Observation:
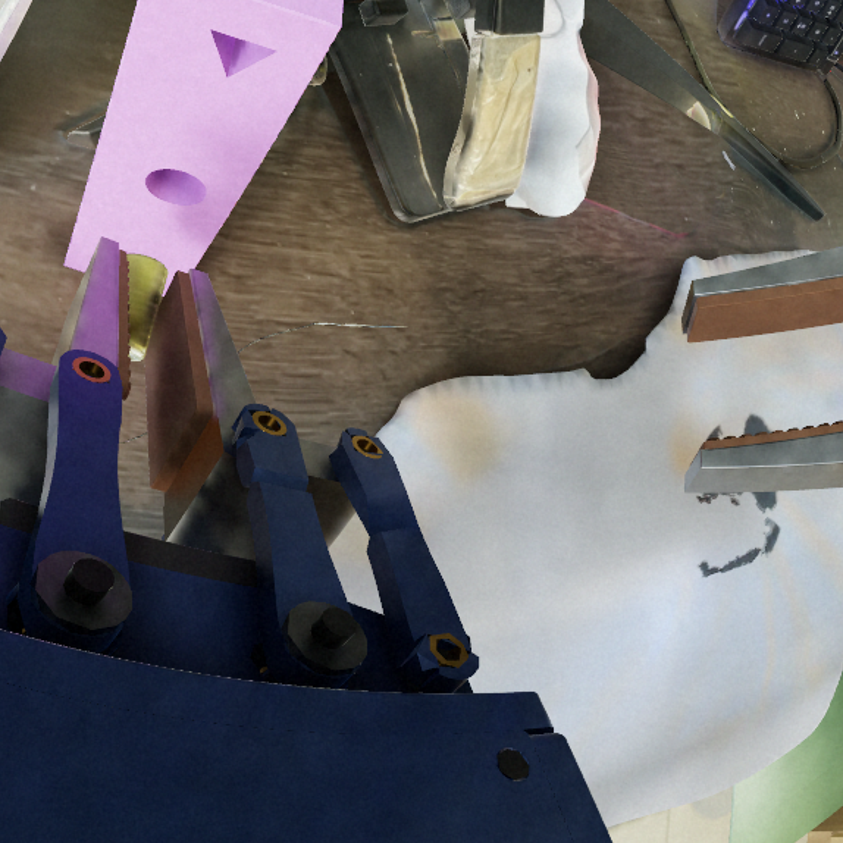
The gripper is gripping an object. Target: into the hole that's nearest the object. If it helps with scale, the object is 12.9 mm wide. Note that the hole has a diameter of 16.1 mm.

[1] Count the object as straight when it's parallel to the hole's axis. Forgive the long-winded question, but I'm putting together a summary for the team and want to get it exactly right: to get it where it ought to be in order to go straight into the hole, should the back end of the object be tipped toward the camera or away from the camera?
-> Toward
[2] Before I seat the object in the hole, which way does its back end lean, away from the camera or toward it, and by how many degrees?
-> Away from the camera, by 7 degrees.
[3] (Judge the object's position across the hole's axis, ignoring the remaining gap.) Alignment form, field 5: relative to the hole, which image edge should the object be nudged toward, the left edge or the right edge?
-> Right edge
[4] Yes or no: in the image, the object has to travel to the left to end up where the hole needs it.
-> No
